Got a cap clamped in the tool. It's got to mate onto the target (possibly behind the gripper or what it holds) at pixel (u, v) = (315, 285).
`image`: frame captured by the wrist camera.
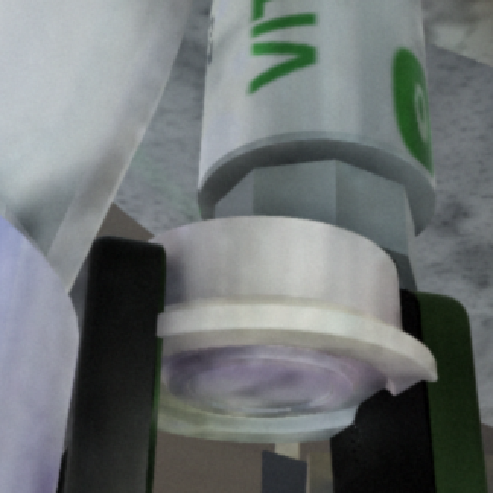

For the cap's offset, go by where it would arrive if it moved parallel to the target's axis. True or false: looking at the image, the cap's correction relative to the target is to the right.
True

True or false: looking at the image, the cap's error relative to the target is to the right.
False

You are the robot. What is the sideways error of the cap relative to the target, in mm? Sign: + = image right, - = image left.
-6.0 mm

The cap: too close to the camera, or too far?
Too close

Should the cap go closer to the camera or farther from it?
Farther

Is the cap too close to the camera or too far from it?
Too close

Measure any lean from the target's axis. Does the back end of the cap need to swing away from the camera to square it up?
No
